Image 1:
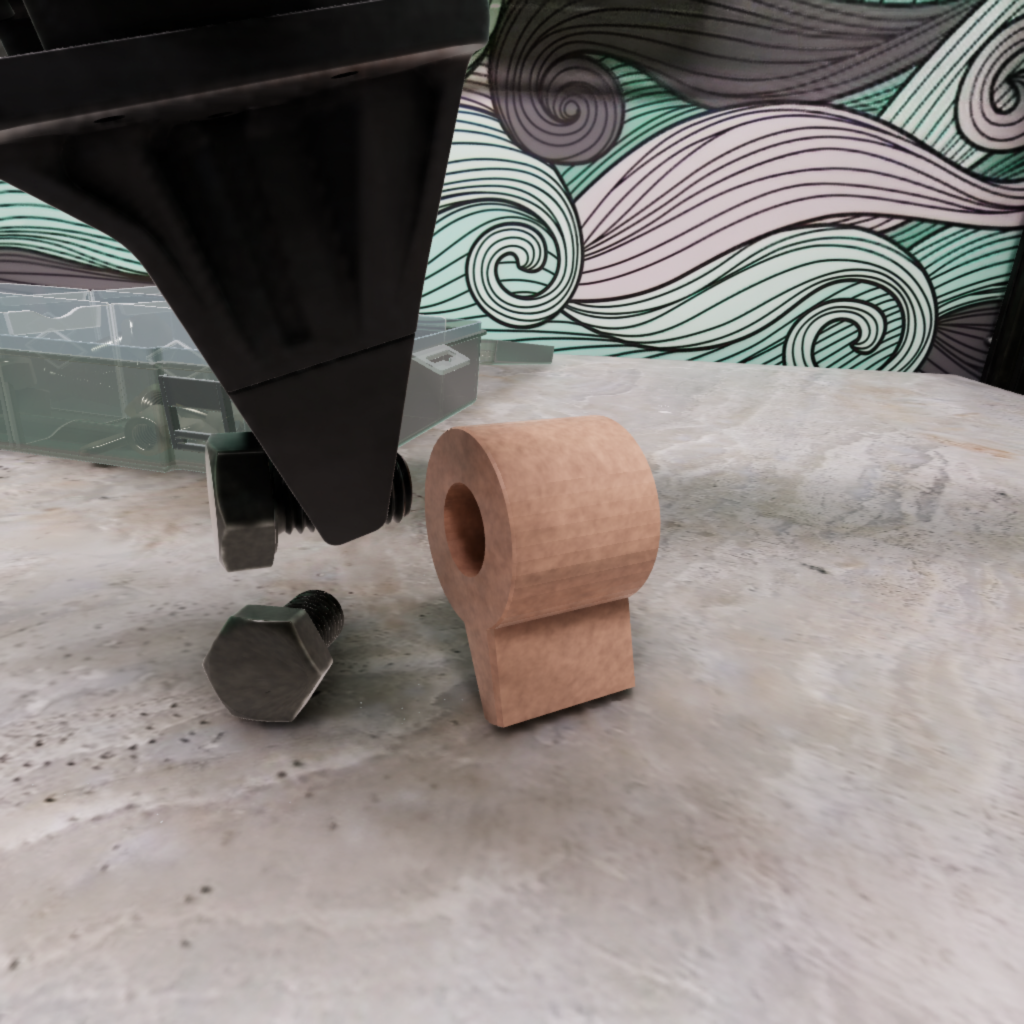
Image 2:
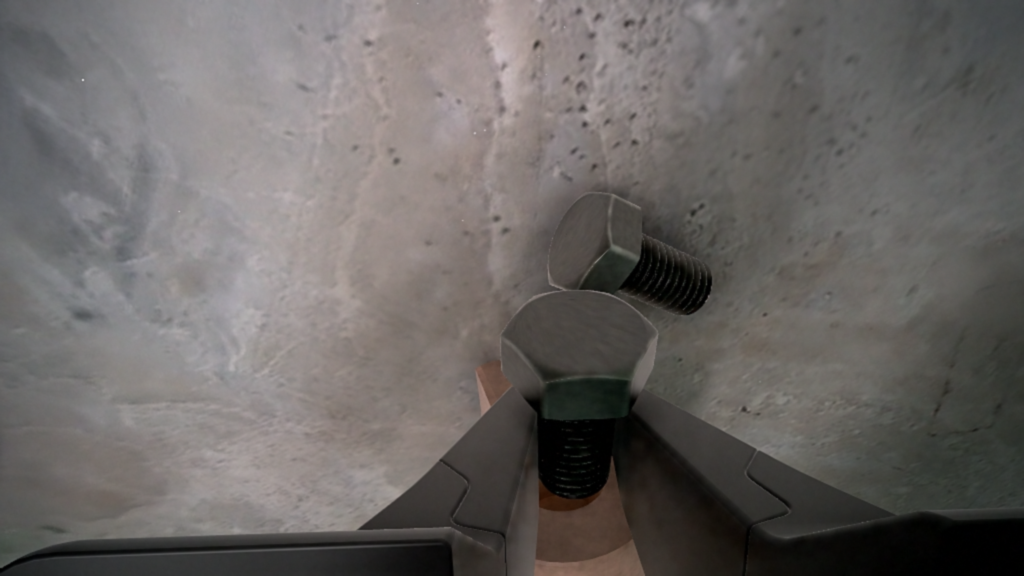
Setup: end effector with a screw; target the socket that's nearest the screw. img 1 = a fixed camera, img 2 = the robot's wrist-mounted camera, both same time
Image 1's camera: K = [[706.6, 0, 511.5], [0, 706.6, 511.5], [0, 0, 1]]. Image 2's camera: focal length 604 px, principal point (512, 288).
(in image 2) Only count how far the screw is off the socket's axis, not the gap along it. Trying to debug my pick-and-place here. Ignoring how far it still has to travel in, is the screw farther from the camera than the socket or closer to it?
Closer
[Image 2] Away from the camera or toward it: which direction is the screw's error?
Toward the camera.
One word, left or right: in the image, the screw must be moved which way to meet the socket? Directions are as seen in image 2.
left
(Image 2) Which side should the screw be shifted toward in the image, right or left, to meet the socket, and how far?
Left, 2 mm
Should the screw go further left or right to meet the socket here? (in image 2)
left
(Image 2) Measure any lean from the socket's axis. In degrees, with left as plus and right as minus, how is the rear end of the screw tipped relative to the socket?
-3°
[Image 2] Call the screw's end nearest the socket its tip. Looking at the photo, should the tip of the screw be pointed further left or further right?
It should be pointed further right.
